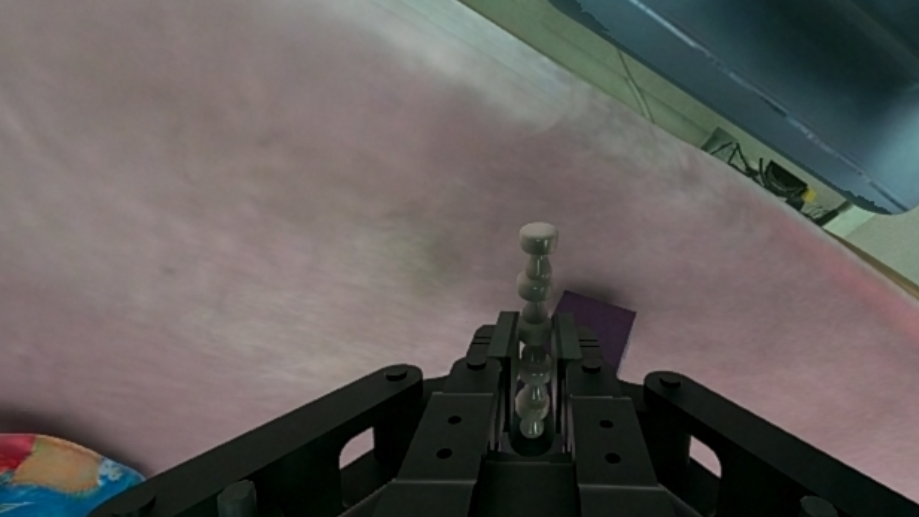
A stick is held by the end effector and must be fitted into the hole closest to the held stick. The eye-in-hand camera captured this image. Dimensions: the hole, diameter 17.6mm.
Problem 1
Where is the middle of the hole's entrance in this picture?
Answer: (531, 434)
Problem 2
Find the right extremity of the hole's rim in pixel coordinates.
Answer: (554, 434)
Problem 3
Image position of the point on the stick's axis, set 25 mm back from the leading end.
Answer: (532, 378)
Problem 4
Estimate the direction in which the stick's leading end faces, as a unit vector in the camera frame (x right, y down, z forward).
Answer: [-0.02, 0.92, 0.40]
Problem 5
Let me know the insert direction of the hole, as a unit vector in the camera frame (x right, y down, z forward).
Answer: [-0.02, 0.79, 0.62]
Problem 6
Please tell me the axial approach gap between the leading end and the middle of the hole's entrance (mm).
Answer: 3
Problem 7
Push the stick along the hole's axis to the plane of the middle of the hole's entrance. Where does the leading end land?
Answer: (531, 434)
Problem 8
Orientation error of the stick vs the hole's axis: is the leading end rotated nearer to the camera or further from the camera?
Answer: nearer
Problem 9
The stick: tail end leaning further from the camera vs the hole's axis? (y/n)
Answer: yes
